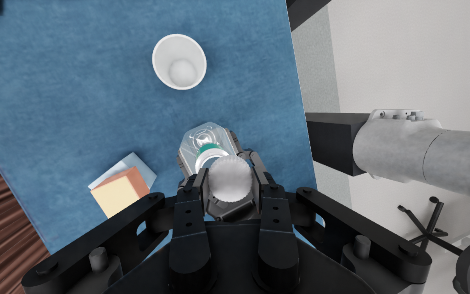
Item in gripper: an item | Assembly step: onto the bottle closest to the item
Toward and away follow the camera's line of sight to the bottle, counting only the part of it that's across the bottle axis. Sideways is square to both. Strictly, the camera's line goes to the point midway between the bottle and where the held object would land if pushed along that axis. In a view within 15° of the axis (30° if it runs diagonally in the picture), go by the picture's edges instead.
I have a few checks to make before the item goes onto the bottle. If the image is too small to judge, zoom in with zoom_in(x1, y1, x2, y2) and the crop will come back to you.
zoom_in(180, 130, 280, 230)
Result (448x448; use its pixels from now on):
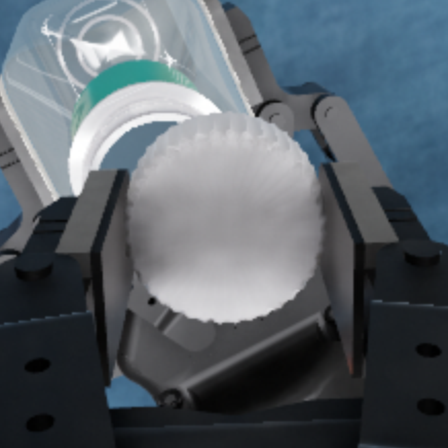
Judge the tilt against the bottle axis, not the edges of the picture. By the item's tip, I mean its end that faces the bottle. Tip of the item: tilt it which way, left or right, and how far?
10° to the left
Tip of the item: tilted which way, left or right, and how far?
10° to the right
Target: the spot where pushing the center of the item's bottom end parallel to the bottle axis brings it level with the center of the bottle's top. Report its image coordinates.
[210, 180]
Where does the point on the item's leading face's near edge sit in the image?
[183, 118]
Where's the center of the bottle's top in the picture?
[163, 184]
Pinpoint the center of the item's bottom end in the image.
[224, 203]
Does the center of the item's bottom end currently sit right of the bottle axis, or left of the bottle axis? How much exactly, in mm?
9.2 mm right
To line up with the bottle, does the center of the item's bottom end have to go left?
yes
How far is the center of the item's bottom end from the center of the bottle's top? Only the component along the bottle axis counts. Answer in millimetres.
14.6 mm
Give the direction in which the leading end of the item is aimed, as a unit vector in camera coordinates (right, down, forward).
[-0.03, -0.20, 0.98]
